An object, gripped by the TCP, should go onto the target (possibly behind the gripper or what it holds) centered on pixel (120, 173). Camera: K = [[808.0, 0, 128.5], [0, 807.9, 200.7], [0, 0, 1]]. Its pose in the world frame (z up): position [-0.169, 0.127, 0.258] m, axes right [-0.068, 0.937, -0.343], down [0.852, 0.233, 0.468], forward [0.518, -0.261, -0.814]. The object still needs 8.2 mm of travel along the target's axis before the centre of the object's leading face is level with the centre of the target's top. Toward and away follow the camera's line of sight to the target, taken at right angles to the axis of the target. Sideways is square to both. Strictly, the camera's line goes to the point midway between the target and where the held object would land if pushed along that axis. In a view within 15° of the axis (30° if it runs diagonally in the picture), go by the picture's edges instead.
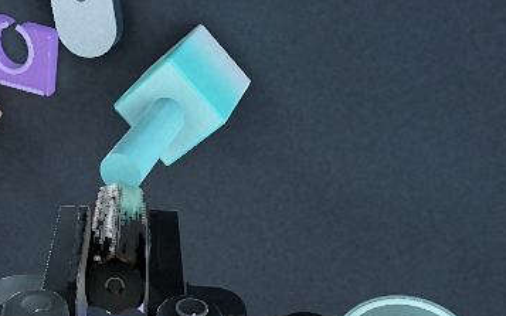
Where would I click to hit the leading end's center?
[120, 208]

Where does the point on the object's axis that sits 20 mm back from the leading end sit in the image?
[118, 238]

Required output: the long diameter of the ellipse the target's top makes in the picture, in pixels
44

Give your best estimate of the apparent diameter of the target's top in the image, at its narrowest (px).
36

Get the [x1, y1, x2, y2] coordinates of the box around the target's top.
[100, 153, 141, 192]

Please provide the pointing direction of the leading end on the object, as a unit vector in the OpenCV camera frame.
[0.02, -0.36, 0.93]

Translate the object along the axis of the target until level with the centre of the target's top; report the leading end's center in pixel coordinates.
[130, 193]

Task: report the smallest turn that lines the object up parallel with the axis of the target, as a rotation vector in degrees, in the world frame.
[18, 10, 0]

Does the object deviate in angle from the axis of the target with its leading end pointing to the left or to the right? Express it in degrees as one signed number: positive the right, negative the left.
-11

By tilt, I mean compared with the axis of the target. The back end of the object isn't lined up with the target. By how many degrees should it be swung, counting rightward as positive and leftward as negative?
-11°

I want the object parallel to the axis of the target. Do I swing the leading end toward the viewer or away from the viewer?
toward

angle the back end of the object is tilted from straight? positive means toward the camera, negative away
+18°

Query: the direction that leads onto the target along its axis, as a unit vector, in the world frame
[0.00, 0.00, -1.00]

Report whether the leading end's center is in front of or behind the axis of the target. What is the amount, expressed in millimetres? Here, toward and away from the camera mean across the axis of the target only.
3.2 mm behind

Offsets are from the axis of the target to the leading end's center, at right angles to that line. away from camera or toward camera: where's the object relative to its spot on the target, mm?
away from camera, 3.2 mm

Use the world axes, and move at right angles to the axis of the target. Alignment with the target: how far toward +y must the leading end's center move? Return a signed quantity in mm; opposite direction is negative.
-3.4

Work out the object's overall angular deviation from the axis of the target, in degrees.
21
